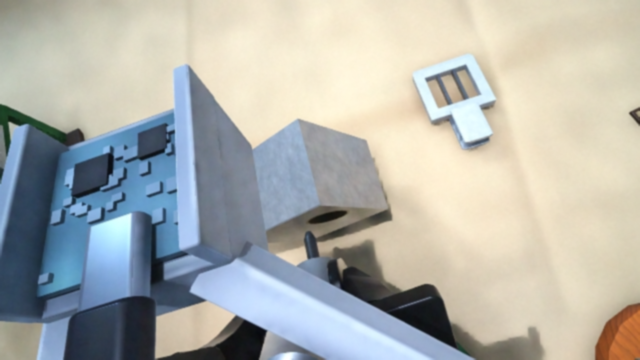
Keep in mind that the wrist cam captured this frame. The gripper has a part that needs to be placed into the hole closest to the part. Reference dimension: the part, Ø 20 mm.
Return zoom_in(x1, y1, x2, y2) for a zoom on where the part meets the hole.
zoom_in(230, 170, 370, 310)
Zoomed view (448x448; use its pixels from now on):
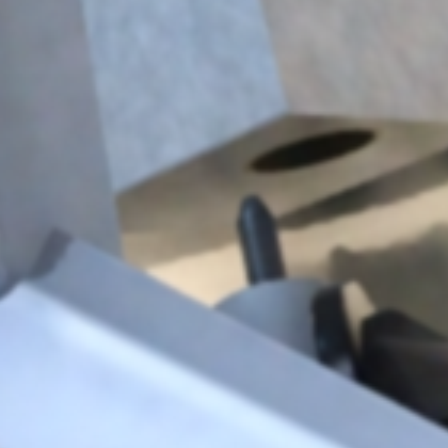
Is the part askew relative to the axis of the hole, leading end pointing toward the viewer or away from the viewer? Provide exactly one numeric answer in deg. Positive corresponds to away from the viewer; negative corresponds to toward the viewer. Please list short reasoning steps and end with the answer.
If it were straight, the part would be seen about 79° from end-on
It's seen about 66° from end-on
Its back end leans 79 - 66 = 13° toward the viewer, so its leading end points away from the viewer
Answer: 13
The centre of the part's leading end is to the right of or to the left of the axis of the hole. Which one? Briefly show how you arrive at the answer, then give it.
Leading end at (250, 198), hole at (313, 151)
Gap along the axis ≈ 5.8 mm
Pushed straight in, it lands at (242, 163)
Its miss has a component of 71.7 px to the left
Scale that way ≈ 6.22 px/mm
Offset = 71.7 / 6.22 = 11.5 mm
Answer: Left
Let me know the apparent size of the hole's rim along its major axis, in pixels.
129
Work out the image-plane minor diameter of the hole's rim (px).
27
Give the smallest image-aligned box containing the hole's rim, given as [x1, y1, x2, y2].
[250, 130, 375, 172]
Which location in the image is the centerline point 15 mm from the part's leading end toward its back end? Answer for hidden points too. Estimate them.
(269, 288)
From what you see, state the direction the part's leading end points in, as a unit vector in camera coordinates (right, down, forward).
[-0.21, -0.83, 0.52]
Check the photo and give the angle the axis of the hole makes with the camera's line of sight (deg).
78
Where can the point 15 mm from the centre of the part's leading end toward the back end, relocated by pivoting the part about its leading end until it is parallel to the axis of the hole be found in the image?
(273, 292)
